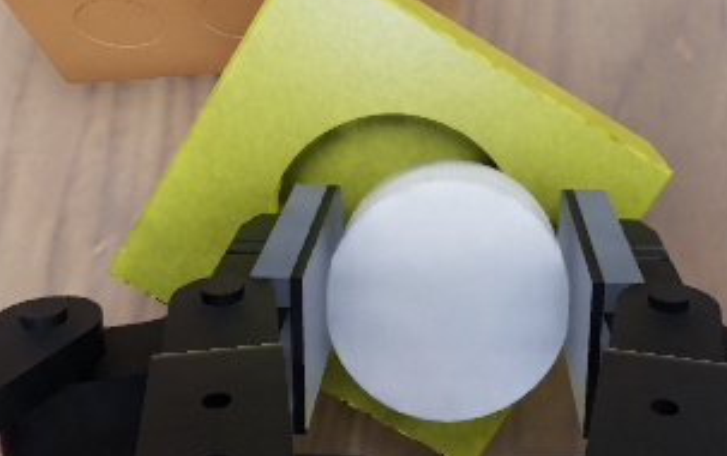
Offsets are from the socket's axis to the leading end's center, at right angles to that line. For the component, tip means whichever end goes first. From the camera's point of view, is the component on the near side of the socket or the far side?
The far side.
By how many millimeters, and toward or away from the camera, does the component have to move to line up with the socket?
3.5 mm toward the camera.
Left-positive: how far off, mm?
-9.5 mm
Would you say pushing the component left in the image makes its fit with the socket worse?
No
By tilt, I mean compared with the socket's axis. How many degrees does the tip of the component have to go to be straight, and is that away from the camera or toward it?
6°, toward the camera
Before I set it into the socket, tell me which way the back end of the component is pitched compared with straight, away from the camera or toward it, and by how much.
Toward the camera by 6°
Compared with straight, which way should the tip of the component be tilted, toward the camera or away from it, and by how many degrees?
Toward the camera, 6°
